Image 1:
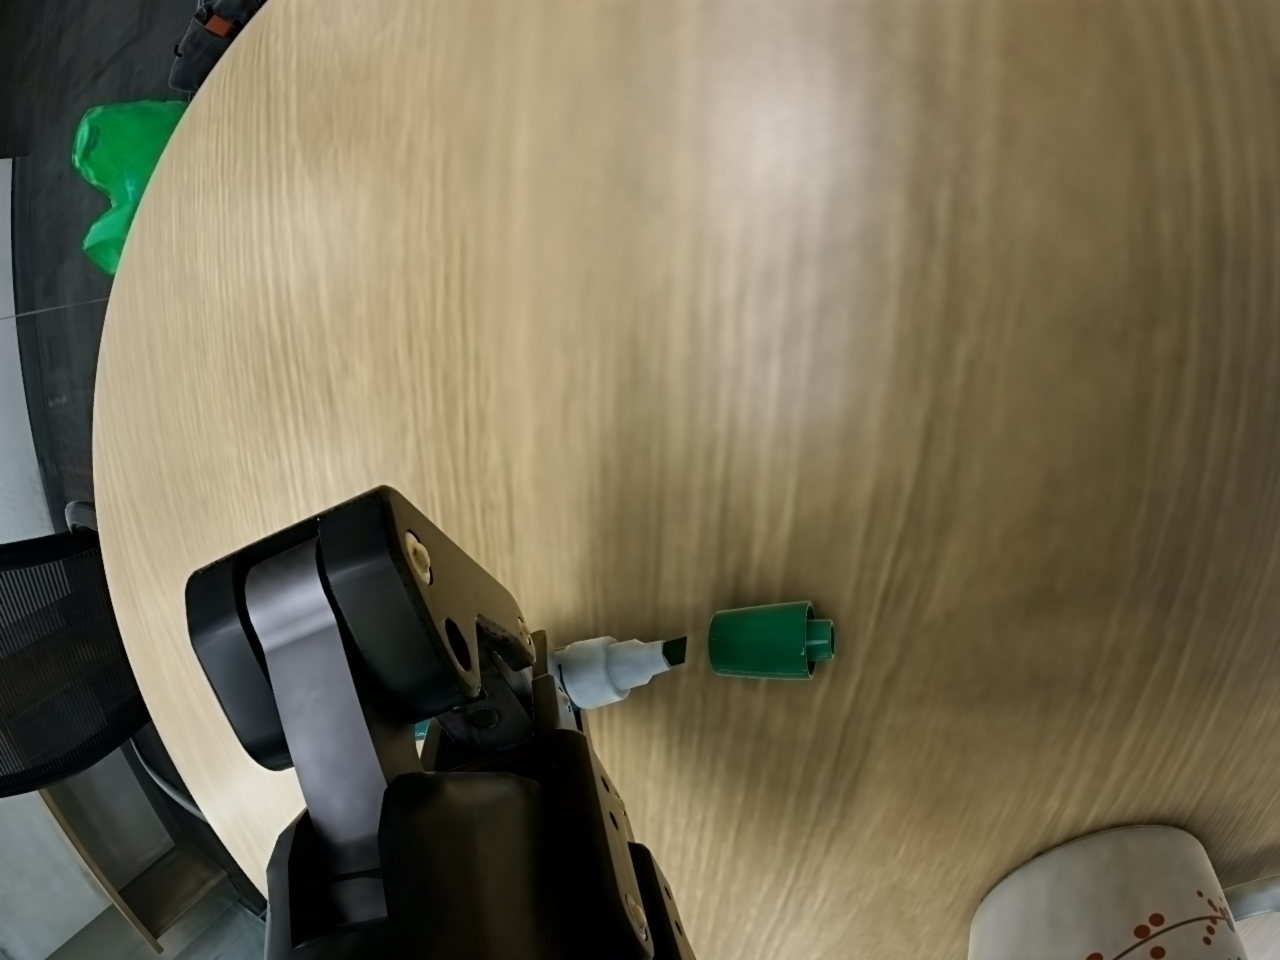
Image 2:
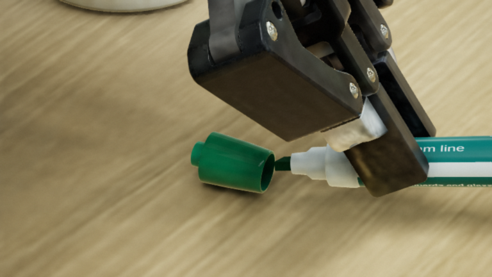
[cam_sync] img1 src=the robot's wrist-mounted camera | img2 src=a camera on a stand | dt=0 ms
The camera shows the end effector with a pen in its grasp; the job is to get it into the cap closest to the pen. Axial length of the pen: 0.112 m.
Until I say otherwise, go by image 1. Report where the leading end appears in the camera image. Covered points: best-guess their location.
[689, 645]

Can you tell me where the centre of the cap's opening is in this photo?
[717, 643]

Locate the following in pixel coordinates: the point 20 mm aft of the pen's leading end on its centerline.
[612, 665]

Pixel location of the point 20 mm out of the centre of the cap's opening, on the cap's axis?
[642, 643]

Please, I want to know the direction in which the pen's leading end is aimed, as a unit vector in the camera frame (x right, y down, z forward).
[0.91, -0.32, -0.27]

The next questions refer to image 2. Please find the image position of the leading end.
[275, 164]

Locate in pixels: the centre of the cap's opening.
[267, 172]

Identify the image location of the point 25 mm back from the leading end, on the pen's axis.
[345, 164]

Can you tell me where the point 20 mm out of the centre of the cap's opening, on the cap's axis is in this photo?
[320, 186]

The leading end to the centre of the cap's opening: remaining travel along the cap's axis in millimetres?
4.3 mm

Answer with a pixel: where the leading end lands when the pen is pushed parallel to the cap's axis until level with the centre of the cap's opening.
[263, 161]

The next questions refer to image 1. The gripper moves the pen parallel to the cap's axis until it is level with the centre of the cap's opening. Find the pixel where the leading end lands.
[706, 645]

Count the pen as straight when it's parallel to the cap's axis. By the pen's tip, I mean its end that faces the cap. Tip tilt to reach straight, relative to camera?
3° toward the camera.

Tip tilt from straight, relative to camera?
3° away from the camera.

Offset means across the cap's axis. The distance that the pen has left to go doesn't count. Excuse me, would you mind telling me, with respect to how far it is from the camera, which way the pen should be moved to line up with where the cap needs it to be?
Farther from the camera

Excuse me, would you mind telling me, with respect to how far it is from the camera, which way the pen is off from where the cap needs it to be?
Too near the camera

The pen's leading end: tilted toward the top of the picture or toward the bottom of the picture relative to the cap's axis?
Up

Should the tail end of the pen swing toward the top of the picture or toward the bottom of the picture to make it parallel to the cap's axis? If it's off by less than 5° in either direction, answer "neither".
Up

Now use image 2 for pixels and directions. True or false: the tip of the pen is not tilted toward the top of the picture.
True

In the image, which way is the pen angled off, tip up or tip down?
Tip down
